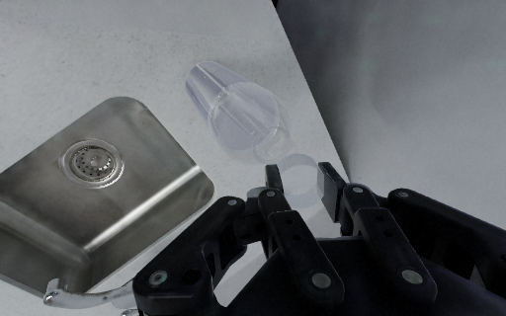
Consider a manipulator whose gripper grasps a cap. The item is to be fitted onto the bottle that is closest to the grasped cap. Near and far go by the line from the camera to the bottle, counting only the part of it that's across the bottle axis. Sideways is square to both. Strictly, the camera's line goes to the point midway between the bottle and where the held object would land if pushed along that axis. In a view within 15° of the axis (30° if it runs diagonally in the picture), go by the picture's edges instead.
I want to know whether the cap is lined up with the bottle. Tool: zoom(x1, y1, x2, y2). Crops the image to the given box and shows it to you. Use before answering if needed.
zoom(220, 110, 330, 220)
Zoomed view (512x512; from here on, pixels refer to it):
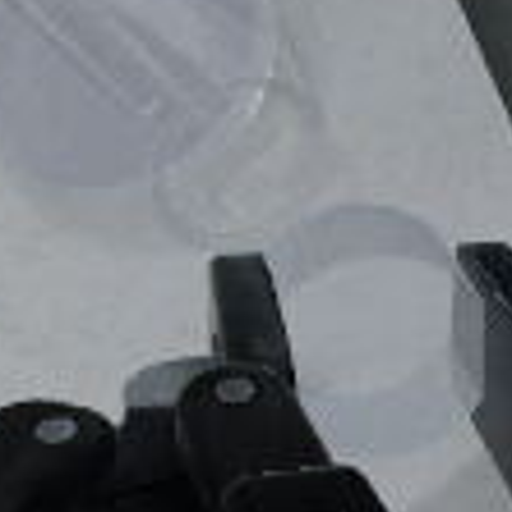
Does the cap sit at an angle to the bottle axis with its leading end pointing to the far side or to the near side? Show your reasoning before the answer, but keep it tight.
Leading end at [354, 302]
10 mm back along its center line: [367, 335]
If it were straight, that would be at [390, 337]
The difference has a component of 15.1 px to the near side
At about 5.64 px/mm, that's 15.1 / 5.64 = 2.7 mm
Its back end leans asin(2.7 / 10) = 16° that way, so its leading end points to the far side
Final answer: far side
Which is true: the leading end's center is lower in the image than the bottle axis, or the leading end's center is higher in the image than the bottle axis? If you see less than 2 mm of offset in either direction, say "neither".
lower
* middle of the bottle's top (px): [245, 170]
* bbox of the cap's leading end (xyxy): [247, 202, 461, 394]
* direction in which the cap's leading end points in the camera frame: [-0.02, -0.38, 0.93]
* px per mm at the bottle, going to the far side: 4.9
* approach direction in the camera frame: [-0.34, -0.42, 0.84]
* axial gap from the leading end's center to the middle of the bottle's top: 44.1 mm
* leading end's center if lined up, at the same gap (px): [373, 291]
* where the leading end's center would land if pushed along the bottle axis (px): [229, 179]
